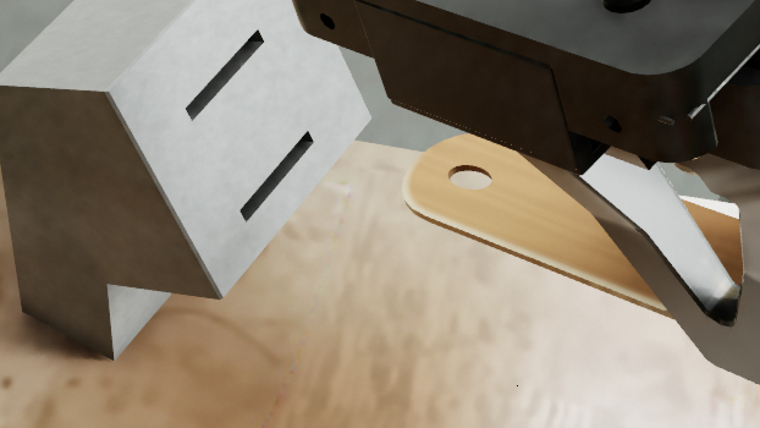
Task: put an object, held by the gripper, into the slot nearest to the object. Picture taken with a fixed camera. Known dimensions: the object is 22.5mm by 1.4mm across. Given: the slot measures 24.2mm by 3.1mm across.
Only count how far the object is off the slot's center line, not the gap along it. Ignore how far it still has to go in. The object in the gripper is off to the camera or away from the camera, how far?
To the camera, 2.0 mm.

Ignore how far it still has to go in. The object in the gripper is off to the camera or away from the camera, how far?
To the camera, 2.0 mm.

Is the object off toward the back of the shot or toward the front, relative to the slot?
Toward the front

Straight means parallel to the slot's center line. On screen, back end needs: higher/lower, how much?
Higher, 12°

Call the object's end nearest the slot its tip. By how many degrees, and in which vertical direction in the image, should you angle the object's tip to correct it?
12° down

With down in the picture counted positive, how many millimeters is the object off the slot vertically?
-5.0 mm

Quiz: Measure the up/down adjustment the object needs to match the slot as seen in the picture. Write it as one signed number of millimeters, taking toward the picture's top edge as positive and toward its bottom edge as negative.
-5.0 mm

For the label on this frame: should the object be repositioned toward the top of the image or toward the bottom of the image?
Bottom

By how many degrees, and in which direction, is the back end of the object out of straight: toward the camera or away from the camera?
3°, toward the camera
